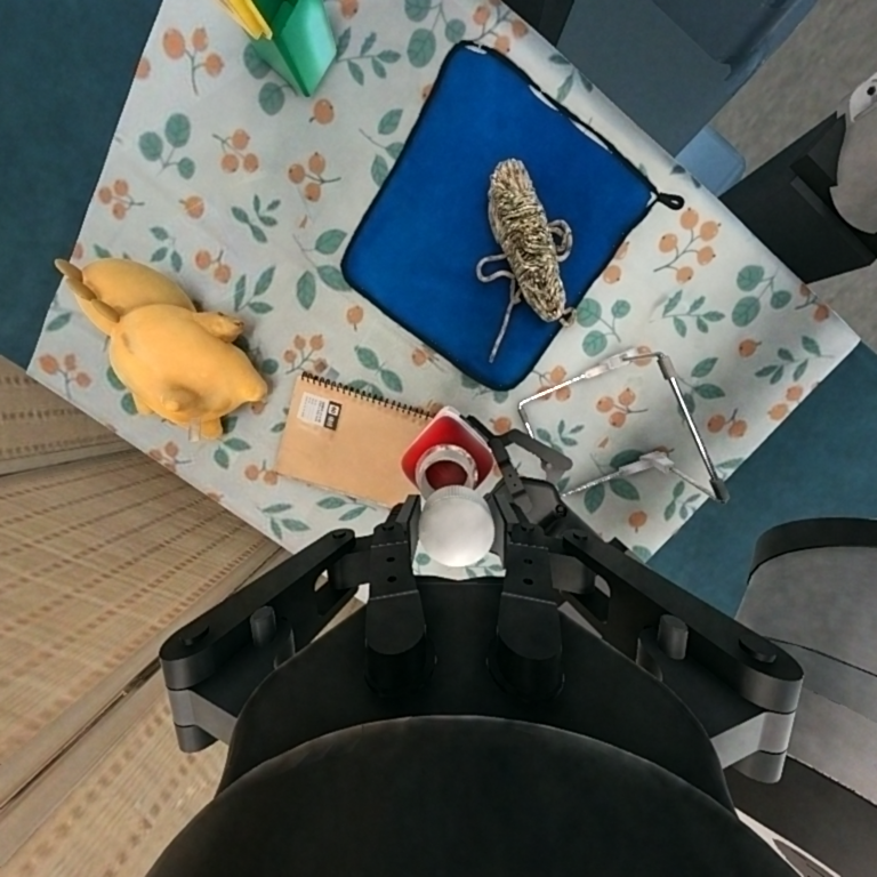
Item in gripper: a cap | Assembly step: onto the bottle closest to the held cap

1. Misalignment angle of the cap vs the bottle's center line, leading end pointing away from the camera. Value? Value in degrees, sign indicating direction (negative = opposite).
1

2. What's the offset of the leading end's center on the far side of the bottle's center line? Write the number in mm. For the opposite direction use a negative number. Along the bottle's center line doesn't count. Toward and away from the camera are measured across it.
19

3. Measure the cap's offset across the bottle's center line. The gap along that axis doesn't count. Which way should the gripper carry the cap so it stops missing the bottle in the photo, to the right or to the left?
It should carry it to the left.
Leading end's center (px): (455, 518)
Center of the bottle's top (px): (445, 483)
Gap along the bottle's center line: 6 mm
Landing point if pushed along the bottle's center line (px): (455, 514)
